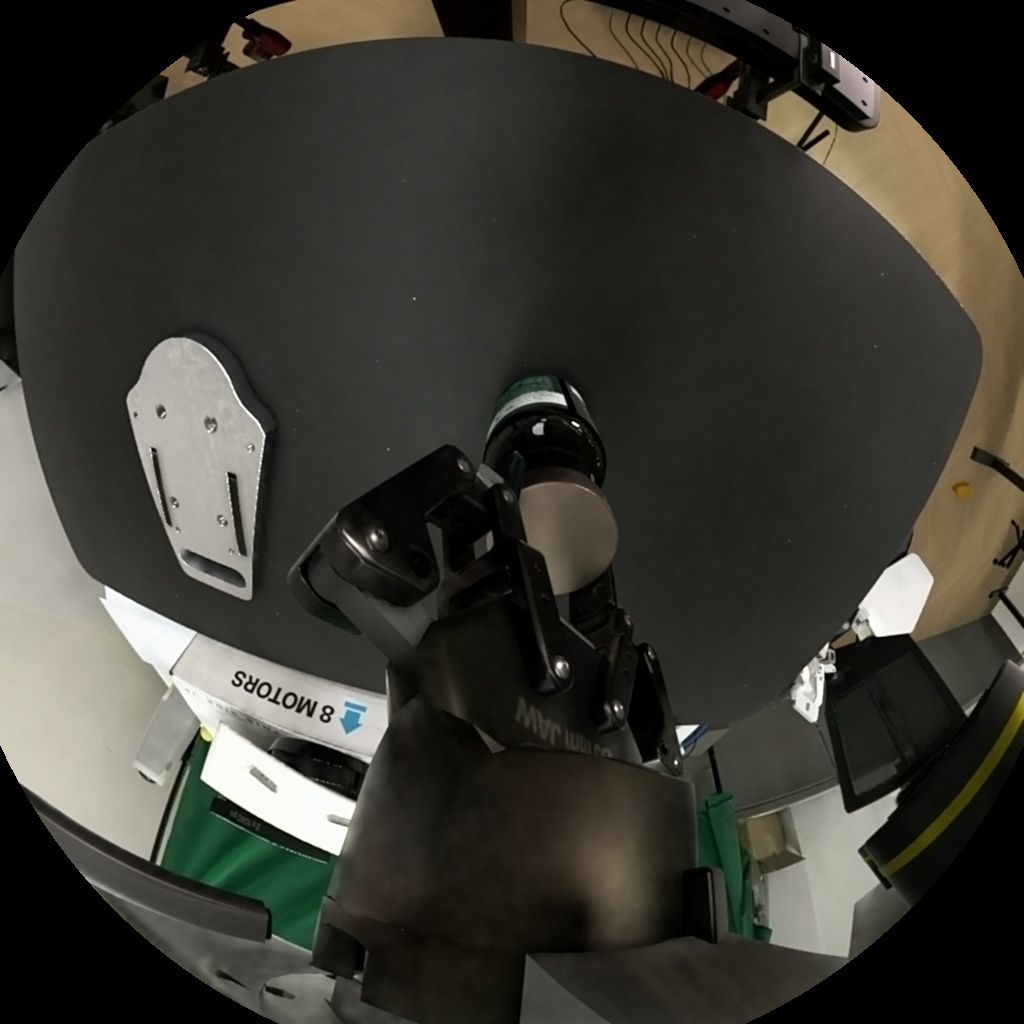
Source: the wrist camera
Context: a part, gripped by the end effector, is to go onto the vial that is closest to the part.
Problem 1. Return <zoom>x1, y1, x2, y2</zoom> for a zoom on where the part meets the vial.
<zoom>460, 420, 680, 640</zoom>
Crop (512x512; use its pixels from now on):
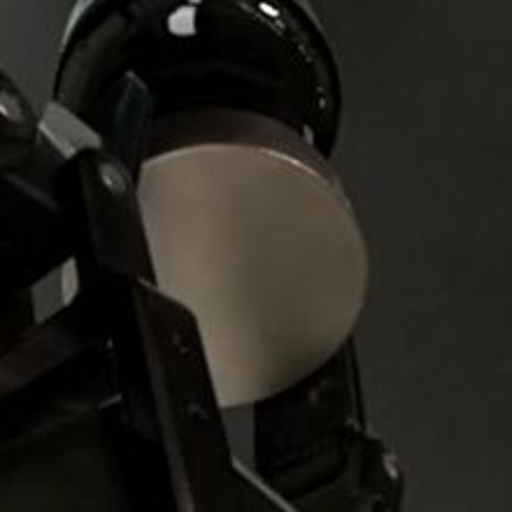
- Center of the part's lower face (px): (209, 239)
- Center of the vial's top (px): (203, 176)
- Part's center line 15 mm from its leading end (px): (214, 279)
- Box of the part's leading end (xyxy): [68, 106, 347, 354]
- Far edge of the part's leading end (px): (219, 353)
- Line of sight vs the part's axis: 29 deg
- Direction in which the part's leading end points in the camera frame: [0.03, -0.45, 0.89]
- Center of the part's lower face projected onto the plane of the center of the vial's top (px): (208, 224)
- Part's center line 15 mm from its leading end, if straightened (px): (213, 286)
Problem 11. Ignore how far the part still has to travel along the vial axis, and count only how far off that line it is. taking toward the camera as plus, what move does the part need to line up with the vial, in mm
+11 mm
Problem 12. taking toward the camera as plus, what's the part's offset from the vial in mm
-11 mm
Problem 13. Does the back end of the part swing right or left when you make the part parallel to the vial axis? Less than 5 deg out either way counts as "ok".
ok
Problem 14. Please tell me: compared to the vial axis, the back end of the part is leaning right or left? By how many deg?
Right, 1 deg
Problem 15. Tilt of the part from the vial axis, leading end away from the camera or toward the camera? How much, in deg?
Away, 5 deg
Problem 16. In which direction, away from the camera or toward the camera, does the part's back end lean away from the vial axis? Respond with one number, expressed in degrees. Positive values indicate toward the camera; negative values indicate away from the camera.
5
